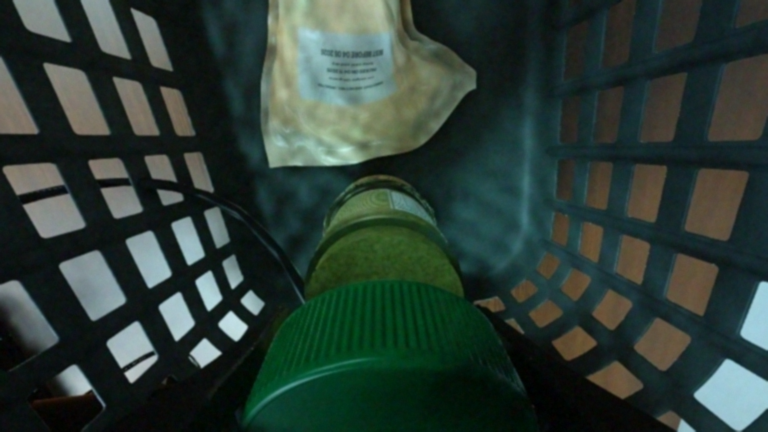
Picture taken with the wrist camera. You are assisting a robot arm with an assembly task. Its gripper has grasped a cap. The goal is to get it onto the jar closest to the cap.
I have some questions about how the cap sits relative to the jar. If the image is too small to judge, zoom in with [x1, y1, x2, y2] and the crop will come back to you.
[220, 72, 580, 432]
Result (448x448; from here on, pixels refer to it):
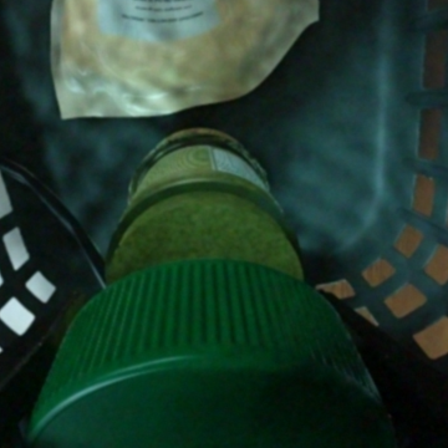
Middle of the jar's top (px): (205, 296)
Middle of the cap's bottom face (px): (206, 371)
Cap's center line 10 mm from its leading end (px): (208, 419)
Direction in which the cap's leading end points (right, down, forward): [-0.02, -0.39, 0.92]
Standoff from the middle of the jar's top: 20.7 mm
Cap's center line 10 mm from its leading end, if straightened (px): (207, 416)
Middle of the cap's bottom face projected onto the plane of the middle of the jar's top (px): (205, 309)
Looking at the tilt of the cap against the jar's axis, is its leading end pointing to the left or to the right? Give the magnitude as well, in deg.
0°
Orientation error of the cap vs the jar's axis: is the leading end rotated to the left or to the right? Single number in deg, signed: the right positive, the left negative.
0
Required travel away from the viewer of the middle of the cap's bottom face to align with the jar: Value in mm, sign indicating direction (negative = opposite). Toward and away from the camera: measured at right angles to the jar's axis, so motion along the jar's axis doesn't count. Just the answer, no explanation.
-4.5
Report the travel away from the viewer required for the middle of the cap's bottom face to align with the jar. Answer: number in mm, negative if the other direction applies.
-4.5
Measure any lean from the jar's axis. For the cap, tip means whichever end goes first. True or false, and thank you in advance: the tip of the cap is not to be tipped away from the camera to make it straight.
False
